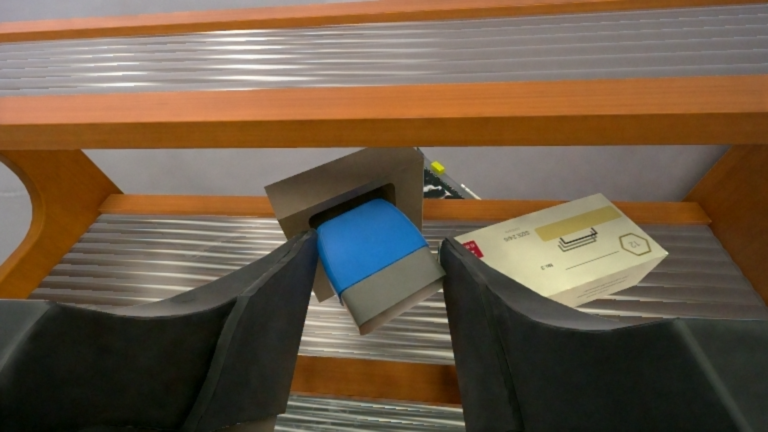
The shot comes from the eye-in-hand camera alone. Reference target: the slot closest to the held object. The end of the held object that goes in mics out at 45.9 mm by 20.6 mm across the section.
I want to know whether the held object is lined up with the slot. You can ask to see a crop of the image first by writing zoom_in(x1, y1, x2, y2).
zoom_in(220, 140, 430, 350)
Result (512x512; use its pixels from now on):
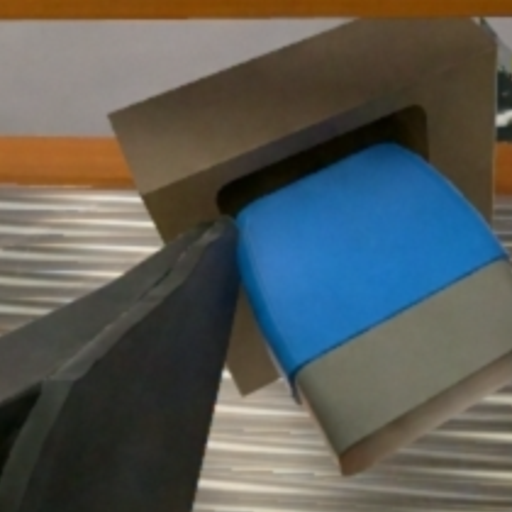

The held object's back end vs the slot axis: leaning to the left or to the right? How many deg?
0°

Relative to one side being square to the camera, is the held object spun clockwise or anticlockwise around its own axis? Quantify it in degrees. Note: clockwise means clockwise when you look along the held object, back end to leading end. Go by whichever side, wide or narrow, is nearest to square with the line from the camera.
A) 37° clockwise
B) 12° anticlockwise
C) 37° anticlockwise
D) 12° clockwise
D

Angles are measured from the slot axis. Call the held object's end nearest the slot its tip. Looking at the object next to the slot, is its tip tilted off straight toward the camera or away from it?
Its tip is tilted off toward the camera.

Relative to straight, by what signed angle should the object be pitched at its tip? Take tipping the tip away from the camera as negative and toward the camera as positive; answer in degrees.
-9°

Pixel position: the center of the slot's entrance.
[329, 178]

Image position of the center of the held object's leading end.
[317, 193]

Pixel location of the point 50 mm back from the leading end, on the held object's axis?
[446, 398]

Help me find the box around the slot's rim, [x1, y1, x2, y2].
[210, 98, 429, 256]

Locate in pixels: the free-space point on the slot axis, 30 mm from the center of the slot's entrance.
[396, 281]

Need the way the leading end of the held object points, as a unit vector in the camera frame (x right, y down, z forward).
[-0.51, -0.72, 0.48]

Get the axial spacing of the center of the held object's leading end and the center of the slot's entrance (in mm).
1.8 mm

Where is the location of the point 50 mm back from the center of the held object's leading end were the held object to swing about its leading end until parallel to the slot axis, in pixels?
[437, 386]

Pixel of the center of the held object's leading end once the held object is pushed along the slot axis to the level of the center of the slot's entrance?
[313, 188]
